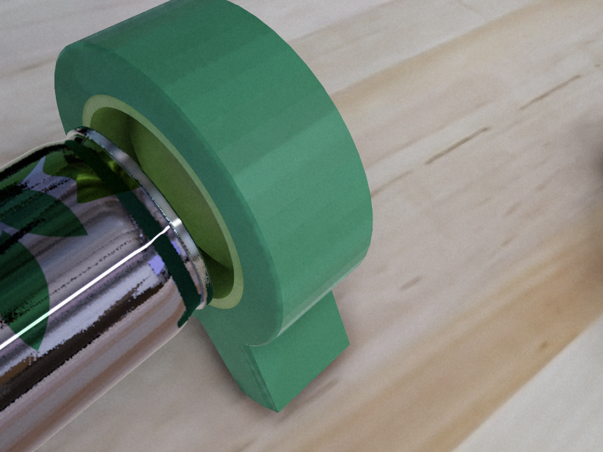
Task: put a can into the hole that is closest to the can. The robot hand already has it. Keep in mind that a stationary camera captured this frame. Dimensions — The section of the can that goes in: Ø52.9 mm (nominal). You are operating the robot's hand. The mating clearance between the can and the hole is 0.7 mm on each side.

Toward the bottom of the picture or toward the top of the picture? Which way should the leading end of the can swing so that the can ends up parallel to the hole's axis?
down

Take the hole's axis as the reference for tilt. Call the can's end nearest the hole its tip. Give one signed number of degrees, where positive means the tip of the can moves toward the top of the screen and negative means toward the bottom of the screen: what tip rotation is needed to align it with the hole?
-2

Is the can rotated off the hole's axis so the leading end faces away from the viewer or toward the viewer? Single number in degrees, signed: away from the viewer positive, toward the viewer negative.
-3

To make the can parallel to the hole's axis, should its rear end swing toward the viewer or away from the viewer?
toward

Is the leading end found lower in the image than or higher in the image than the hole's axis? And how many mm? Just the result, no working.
0.0 mm

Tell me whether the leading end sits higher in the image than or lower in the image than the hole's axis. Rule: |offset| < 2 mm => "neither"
neither
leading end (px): (142,218)
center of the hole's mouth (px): (159,207)
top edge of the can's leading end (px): (75,129)
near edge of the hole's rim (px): (195,184)
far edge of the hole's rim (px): (131,225)
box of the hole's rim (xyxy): [90, 106, 233, 298]
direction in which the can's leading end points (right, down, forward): [0.67, -0.55, 0.50]
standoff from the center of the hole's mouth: 4.8 mm
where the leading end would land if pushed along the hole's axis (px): (159,207)
